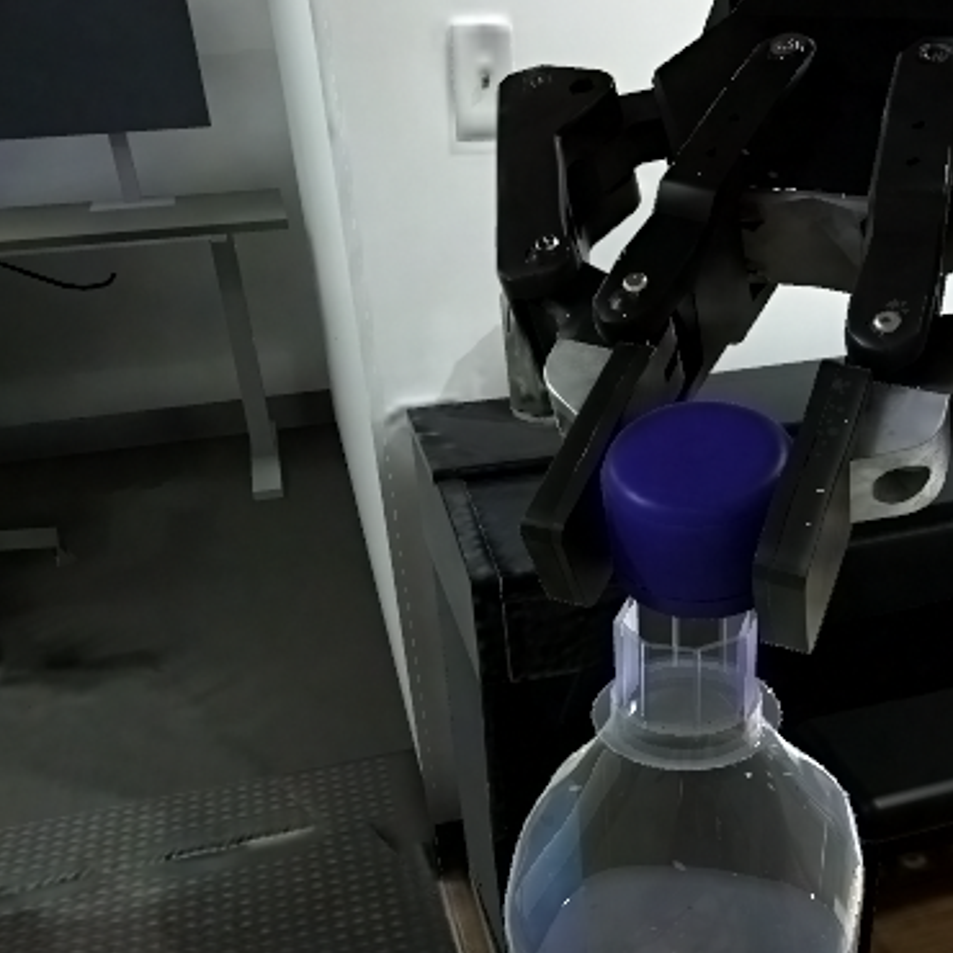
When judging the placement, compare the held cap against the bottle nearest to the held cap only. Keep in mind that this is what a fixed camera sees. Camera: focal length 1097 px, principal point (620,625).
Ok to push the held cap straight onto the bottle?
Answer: No. Swing the held cap's upper end 3° right and 17° away from the camera, pivoting on its leading end. Shift the held cap 2.9 mm left and 2.7 mm away from the camera. Then slide it straight on.
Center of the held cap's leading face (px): (704,553)
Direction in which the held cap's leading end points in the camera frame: [0.10, 0.68, 0.72]
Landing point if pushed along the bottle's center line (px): (703,623)
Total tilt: 17°
